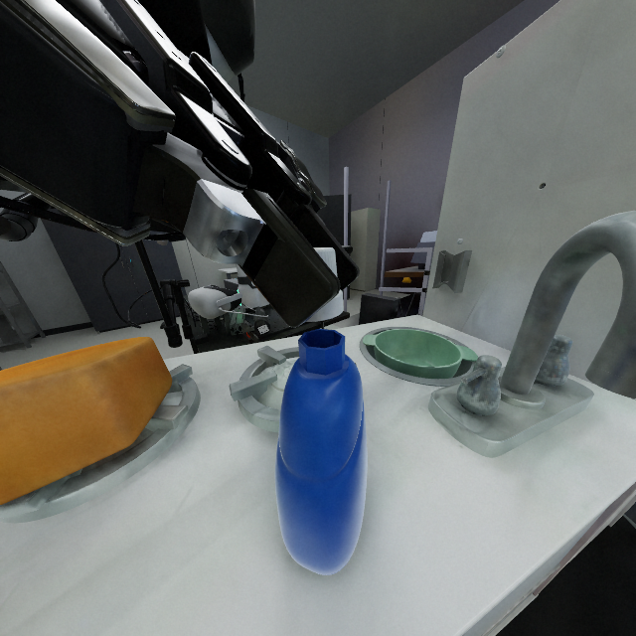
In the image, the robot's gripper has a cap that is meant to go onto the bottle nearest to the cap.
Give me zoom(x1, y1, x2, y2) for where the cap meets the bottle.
zoom(250, 260, 370, 380)
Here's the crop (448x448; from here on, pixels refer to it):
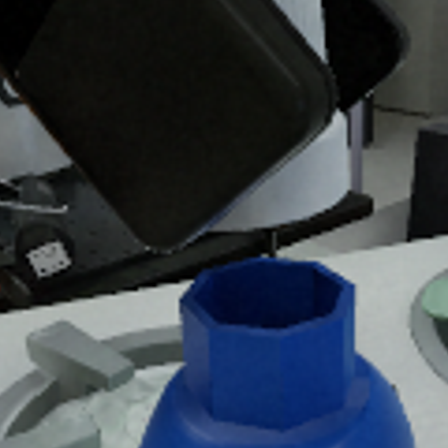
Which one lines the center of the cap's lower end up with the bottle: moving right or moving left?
Right
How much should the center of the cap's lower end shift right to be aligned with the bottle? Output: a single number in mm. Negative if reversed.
4
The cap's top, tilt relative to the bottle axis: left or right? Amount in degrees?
0°
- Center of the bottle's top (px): (268, 292)
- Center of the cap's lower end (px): (230, 188)
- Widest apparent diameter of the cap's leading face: 235 px
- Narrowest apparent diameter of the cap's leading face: 77 px
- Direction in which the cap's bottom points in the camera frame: [0.04, 0.93, 0.36]
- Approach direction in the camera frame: [0.04, 0.94, 0.35]
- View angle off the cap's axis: 71°
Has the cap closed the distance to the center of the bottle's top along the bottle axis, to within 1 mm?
No
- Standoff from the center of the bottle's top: 12 mm
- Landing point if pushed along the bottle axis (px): (235, 288)
